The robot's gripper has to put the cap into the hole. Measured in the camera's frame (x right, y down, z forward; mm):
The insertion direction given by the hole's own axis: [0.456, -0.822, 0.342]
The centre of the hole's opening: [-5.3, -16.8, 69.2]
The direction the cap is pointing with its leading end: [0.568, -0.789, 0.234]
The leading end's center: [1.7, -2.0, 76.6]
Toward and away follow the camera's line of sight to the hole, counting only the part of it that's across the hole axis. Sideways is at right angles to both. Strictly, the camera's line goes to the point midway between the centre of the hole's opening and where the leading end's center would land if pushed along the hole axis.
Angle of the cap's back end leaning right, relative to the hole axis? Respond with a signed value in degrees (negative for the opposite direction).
-6
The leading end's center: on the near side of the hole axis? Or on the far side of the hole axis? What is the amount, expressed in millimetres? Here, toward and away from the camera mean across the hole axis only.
Far side, 9.0 mm
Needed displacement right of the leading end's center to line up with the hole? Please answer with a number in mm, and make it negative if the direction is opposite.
-14.1
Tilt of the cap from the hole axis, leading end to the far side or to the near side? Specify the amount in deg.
Near side, 7°
